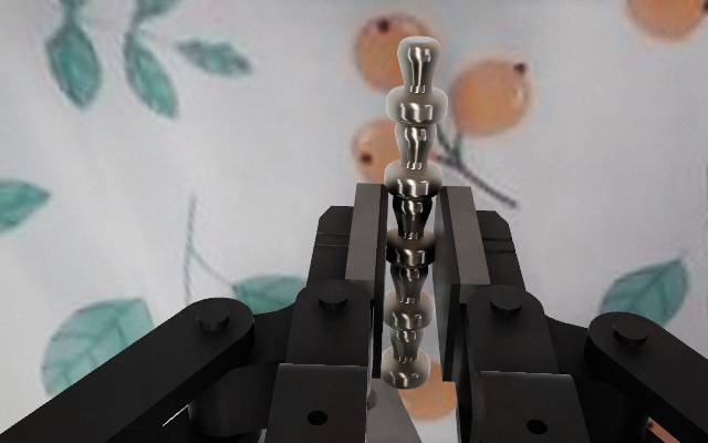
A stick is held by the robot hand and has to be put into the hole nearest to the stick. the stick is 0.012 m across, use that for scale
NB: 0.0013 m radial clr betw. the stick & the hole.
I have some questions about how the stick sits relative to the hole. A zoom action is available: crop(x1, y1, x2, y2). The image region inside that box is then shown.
crop(270, 183, 530, 443)
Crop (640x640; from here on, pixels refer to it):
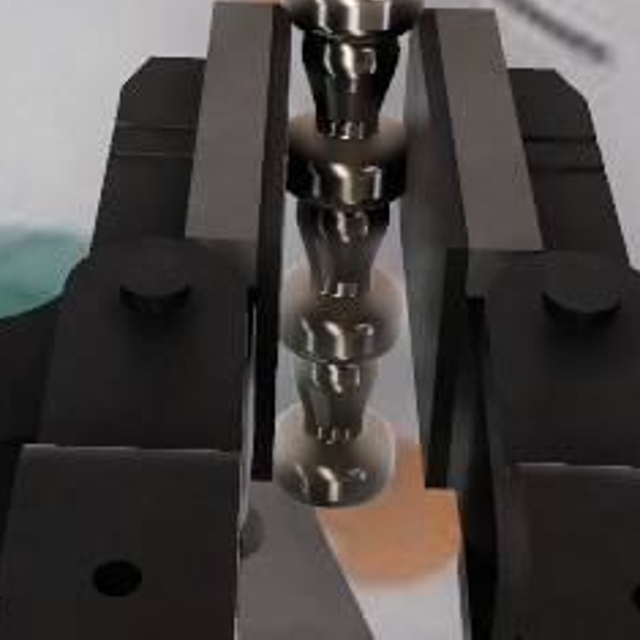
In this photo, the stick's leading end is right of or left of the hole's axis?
right
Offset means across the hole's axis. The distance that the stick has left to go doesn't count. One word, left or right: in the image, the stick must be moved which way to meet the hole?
left
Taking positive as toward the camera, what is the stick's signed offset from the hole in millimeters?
+2 mm
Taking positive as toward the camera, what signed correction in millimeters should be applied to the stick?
-2 mm
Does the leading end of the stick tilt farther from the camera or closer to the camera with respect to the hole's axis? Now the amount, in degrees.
farther, 7°
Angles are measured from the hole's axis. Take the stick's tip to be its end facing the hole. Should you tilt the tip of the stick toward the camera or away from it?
toward
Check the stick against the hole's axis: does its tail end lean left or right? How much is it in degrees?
right, 1°
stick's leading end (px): x=330, y=476
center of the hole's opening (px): x=191, y=530
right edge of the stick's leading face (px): x=393, y=478
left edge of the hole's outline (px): x=116, y=529
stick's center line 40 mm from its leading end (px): x=348, y=97
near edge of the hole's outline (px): x=189, y=571
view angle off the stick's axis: 53°
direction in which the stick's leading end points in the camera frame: [-0.01, 0.90, 0.44]
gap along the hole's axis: 7 mm
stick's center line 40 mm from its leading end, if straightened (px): x=337, y=76
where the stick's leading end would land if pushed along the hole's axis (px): x=329, y=542
